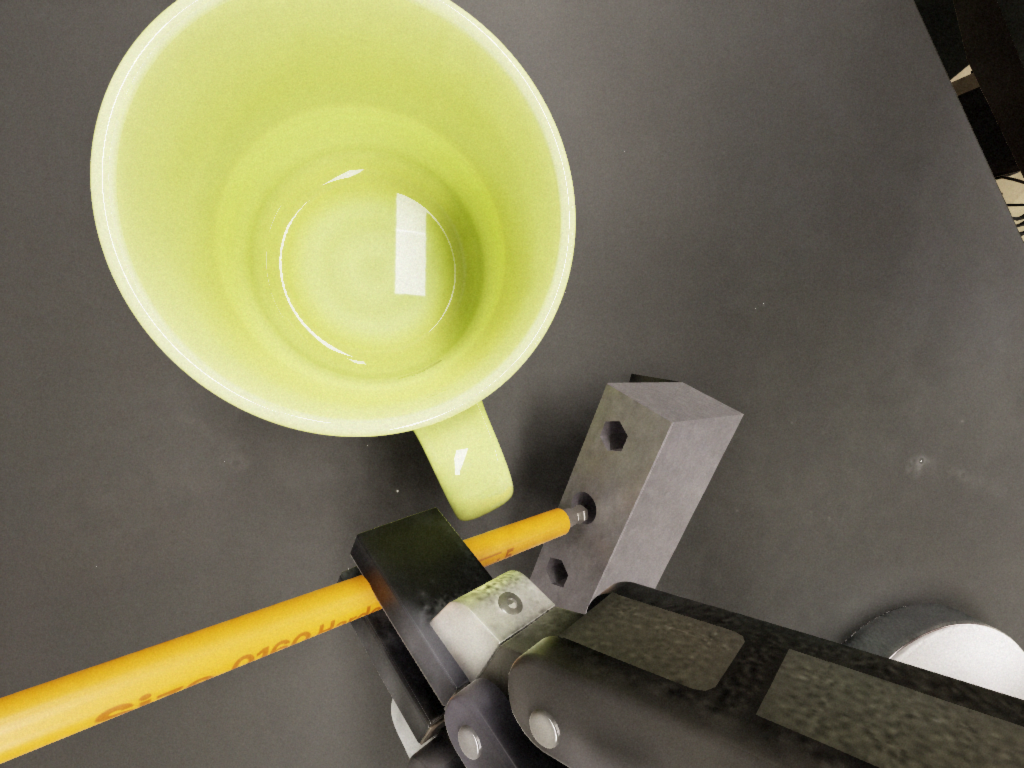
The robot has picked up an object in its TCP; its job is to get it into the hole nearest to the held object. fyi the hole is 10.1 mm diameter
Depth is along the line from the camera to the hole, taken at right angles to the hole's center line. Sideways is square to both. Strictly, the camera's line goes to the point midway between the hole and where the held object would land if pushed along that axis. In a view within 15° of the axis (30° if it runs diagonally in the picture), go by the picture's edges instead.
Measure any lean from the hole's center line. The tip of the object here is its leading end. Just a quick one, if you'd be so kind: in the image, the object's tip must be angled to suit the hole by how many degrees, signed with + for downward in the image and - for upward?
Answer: +3.0°
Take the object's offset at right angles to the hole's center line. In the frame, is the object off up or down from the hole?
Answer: down
